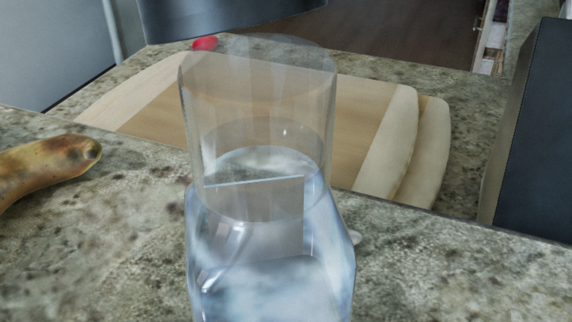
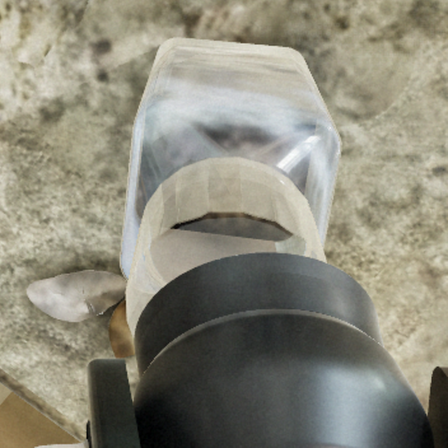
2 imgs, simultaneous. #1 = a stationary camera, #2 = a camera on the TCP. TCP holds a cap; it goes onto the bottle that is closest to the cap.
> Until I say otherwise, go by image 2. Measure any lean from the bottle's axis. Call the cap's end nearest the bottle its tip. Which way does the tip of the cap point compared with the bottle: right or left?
Left
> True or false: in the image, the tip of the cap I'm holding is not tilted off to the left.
False
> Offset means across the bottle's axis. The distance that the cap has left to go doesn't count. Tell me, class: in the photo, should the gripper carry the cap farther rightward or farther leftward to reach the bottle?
It should carry it farther leftward.
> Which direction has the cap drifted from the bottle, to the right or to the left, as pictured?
It has drifted to the right.
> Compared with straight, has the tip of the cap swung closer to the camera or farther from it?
closer
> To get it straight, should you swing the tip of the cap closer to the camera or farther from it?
farther
